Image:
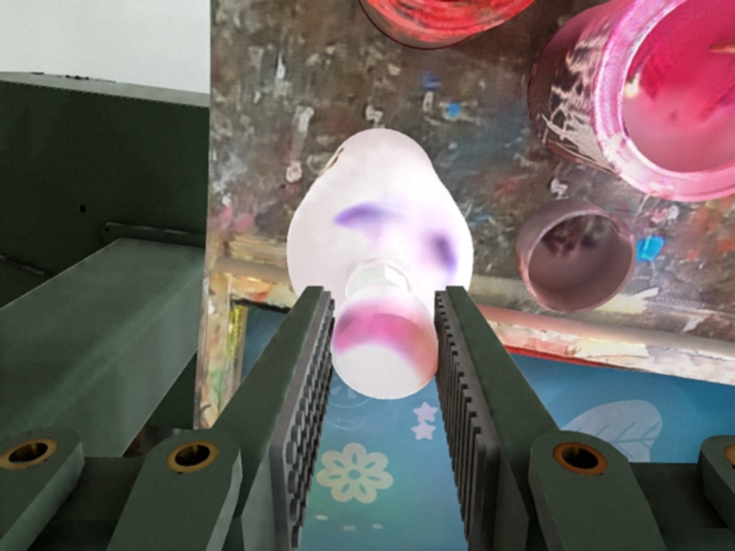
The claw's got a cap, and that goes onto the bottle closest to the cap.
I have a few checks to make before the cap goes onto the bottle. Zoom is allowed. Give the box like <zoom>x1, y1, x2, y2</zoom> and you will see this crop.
<zoom>270, 160, 510, 400</zoom>
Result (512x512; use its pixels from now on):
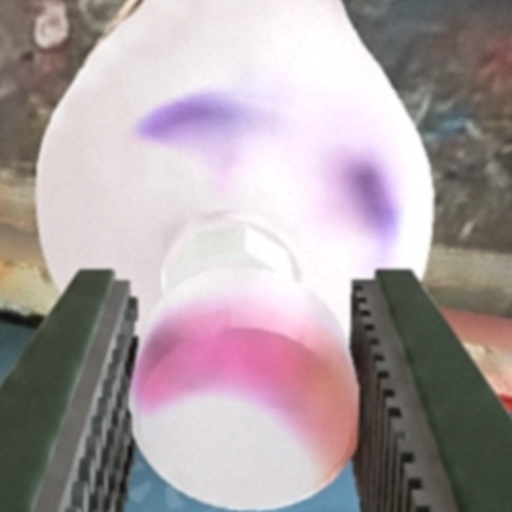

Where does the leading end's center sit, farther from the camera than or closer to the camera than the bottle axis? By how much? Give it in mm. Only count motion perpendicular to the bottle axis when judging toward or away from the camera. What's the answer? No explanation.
closer, 9 mm

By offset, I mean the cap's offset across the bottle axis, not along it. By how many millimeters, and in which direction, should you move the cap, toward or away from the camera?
9 mm away from the camera

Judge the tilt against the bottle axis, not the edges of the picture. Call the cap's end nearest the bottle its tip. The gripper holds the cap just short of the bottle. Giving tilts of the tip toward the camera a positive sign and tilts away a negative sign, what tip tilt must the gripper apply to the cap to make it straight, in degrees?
+2°

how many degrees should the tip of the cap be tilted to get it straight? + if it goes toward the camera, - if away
+2°
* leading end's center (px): (244,363)
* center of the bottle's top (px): (230,314)
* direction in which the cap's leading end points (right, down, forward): [0.03, -0.33, 0.94]
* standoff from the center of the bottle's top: 34 mm
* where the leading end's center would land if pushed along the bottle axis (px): (246,263)
